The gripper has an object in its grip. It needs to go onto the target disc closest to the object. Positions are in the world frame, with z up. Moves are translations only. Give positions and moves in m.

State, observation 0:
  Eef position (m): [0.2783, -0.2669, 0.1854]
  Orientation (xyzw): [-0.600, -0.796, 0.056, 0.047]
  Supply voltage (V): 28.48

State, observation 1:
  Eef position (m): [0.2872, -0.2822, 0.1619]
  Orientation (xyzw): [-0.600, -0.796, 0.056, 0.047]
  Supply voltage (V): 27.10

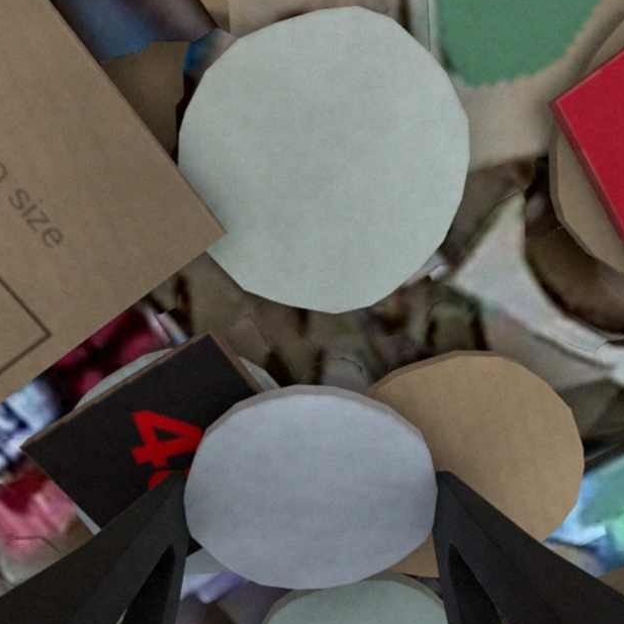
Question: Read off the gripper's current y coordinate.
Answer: -0.2822 m

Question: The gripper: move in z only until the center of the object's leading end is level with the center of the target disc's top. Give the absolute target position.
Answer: [0.2872, -0.2822, 0.1585]

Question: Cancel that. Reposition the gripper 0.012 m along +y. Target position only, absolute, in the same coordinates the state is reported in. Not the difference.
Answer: [0.2872, -0.2702, 0.1619]
